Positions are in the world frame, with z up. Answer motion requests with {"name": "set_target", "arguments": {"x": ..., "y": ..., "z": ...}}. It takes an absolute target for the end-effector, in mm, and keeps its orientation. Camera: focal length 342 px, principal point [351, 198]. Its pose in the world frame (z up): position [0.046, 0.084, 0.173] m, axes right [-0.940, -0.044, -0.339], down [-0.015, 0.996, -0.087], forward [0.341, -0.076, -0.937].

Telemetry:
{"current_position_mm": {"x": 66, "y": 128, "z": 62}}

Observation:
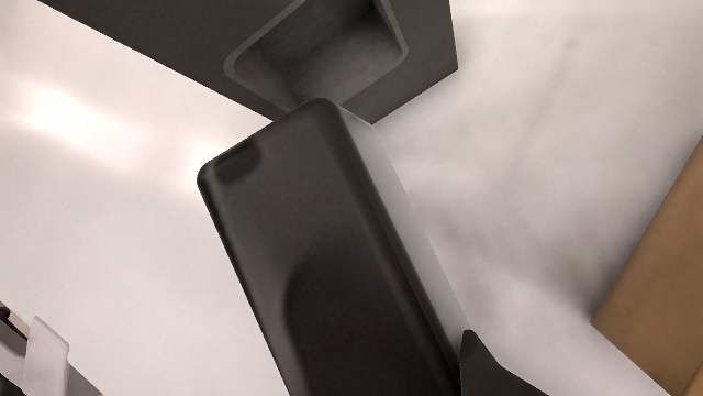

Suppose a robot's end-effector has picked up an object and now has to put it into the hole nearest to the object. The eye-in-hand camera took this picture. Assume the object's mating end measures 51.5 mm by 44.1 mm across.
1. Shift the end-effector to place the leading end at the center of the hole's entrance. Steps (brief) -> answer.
Now at {"x": 66, "y": 128, "z": 62}
Move by {"x": -6, "y": -31, "z": -12}
x: 66 - 6 = 60
y: 128 - 31 = 97
z: 62 - 12 = 50
Final answer: {"name": "set_target", "arguments": {"x": 60, "y": 97, "z": 50}}
